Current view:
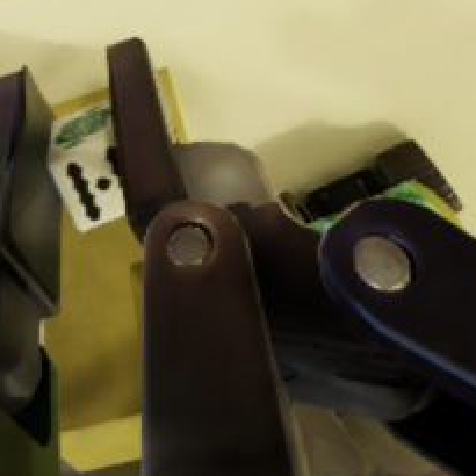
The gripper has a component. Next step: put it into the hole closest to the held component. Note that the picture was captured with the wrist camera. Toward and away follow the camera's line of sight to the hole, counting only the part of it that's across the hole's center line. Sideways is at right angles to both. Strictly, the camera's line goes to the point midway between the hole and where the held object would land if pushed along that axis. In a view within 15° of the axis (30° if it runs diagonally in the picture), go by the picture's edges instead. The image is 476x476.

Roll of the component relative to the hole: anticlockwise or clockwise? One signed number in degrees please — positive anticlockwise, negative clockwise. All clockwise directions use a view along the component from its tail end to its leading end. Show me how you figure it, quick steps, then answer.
Across its leading end, its midline runs from [76, 209] to [151, 179]
Matched to the hole, that would run from [76, 205] to [152, 183]
So it's rolled about 8° anticlockwise
Answer: 8
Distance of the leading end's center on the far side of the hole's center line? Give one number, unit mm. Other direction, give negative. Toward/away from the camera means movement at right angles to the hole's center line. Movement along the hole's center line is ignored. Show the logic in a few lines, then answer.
Leading end at [114, 194], hole at [168, 290]
Gap along the axis ≈ 31.8 mm
Pushed straight in, it lands at [161, 274]
Its miss has a component of 17.2 px further from the camera
Scale that way ≈ 4.38 px/mm
Offset = 17.2 / 4.38 = 3.9 mm
Answer: 3.9
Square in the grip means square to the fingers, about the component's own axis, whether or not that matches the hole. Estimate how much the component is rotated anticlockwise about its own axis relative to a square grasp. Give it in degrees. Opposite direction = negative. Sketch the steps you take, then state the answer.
Across its leading end, its midline runs from [76, 209] to [151, 179]
Square in the fingers, that would run from [76, 205] to [152, 183]
So it's rolled about 9° anticlockwise
Answer: 9
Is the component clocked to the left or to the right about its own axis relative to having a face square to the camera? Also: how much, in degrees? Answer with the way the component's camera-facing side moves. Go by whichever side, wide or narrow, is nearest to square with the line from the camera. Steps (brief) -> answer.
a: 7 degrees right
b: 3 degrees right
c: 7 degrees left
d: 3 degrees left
Across its leading end, its midline runs from [76, 209] to [151, 179]
Square to the camera, that would run from [76, 212] to [150, 177]
So it's rolled about 7° to the left
Answer: c
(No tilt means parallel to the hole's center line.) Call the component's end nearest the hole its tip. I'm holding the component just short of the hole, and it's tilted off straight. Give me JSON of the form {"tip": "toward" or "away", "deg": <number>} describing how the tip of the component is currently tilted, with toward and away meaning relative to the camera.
{"tip": "toward", "deg": 17}
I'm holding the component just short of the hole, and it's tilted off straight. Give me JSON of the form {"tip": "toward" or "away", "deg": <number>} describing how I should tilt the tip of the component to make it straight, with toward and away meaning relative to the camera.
{"tip": "away", "deg": 17}
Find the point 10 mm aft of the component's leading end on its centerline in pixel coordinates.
[95, 151]
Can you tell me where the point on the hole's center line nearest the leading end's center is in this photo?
[121, 210]
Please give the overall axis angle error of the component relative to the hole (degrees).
19
